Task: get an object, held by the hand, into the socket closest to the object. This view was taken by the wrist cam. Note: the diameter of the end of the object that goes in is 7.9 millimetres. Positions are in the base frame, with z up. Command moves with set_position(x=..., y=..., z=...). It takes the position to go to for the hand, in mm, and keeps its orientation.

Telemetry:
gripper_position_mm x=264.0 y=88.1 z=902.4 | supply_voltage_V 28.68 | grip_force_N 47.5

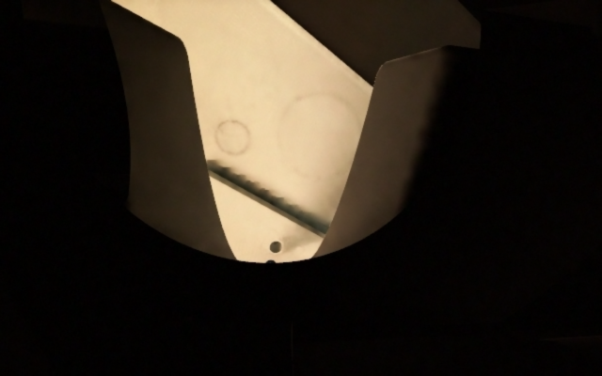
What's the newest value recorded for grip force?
47.5 N
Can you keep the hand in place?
set_position(x=264.0, y=88.1, z=902.4)
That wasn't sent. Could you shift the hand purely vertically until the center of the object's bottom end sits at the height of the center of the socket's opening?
set_position(x=264.0, y=88.1, z=886.1)
